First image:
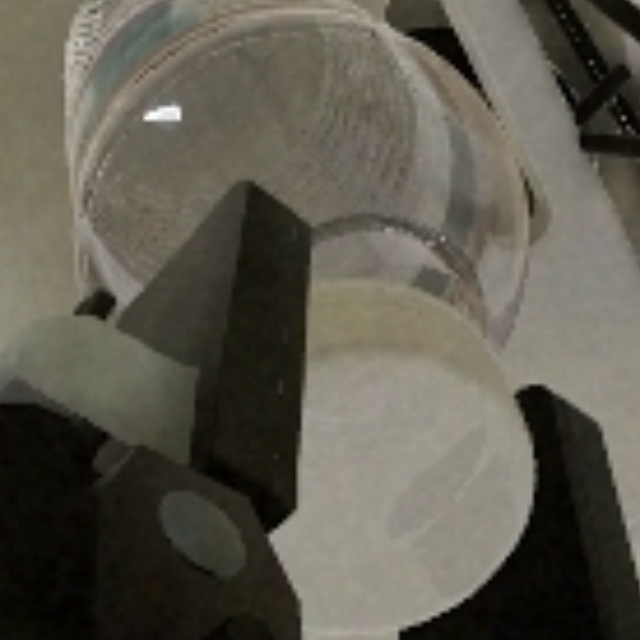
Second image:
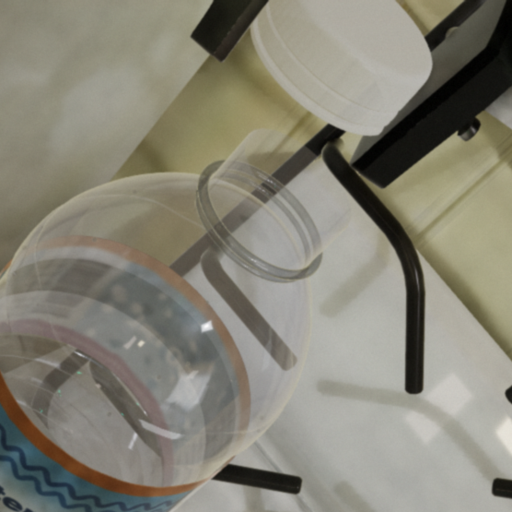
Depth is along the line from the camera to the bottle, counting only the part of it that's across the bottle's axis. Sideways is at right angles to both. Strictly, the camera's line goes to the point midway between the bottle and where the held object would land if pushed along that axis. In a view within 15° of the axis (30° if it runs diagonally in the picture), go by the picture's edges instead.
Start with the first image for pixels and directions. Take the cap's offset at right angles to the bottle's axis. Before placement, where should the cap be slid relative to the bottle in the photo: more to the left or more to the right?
It should be slid more to the right.
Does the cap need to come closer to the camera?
No.
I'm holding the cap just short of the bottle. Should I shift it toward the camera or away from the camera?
I should shift it away from the camera.
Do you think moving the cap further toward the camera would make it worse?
Yes
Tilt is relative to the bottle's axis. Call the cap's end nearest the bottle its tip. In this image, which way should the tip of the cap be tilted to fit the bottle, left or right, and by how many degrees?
Left, 6 degrees
